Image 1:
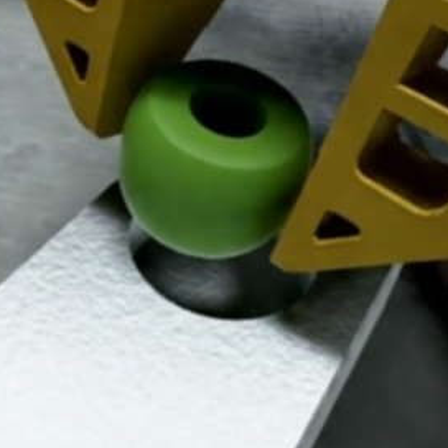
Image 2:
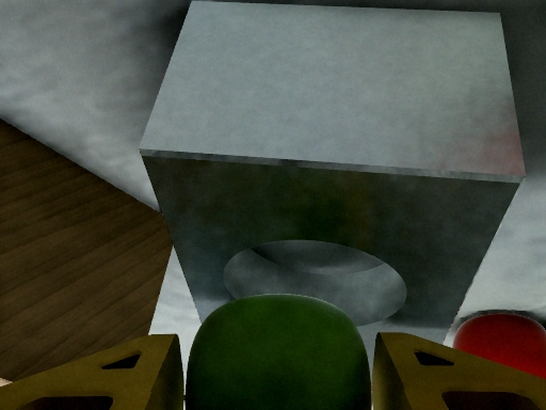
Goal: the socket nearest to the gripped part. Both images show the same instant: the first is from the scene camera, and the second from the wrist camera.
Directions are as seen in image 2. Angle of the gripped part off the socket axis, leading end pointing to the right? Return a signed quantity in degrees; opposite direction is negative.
-8
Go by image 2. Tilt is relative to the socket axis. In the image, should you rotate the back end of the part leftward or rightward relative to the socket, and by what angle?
Leftward, 8°
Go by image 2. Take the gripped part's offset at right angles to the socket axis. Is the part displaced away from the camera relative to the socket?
Yes
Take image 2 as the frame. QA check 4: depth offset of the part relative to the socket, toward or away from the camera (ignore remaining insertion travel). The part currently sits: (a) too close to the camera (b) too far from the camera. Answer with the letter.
b
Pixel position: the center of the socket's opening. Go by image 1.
[222, 240]
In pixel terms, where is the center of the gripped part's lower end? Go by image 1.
[199, 198]
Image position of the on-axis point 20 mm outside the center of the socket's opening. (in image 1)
[240, 149]
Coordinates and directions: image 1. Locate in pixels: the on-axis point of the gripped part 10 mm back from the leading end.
[213, 156]
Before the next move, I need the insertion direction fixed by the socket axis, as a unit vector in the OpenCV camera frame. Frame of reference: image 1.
[-0.05, 0.78, 0.62]
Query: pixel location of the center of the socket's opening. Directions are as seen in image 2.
[313, 289]
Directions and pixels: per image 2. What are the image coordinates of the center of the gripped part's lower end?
[277, 324]
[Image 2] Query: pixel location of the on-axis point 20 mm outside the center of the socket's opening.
[300, 407]
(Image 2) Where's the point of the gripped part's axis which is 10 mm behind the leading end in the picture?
[278, 384]
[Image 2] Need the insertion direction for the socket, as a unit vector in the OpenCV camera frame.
[0.13, -0.81, 0.58]
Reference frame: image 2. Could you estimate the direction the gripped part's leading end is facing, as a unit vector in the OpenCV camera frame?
[0.00, -0.81, 0.58]
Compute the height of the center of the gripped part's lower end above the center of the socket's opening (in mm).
6.9
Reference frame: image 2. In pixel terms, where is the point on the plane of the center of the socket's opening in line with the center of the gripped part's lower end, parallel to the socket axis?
[283, 287]
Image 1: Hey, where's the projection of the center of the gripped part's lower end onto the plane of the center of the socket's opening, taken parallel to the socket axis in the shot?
[194, 227]
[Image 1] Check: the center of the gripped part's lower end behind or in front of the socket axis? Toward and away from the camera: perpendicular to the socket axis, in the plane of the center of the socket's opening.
Behind
